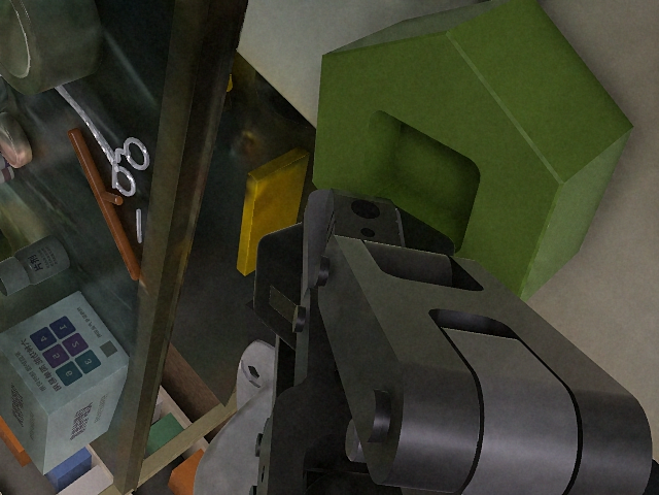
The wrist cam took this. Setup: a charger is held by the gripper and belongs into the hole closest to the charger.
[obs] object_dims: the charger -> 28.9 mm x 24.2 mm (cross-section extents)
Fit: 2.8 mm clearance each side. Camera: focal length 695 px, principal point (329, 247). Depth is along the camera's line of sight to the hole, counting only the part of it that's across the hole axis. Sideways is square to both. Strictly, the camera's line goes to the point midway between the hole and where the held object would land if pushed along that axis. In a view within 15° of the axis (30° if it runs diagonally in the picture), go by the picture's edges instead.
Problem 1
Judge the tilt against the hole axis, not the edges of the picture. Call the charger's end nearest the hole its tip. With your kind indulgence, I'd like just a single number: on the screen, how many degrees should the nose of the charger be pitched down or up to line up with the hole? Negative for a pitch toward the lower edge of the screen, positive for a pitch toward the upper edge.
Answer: +10°
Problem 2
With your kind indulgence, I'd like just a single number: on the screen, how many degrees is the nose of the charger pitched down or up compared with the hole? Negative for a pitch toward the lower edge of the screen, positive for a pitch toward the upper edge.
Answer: -10°
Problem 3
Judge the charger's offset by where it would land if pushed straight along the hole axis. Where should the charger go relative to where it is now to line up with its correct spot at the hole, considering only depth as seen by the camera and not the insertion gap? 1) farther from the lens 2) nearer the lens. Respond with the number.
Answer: 2
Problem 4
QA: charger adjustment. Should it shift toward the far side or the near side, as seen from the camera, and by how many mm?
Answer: Near side, 9.2 mm
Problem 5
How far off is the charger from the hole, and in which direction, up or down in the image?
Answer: 14.2 mm down
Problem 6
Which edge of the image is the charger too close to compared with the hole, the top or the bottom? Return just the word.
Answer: bottom
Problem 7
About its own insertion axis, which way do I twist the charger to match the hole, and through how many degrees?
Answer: Clockwise, through 6 degrees.
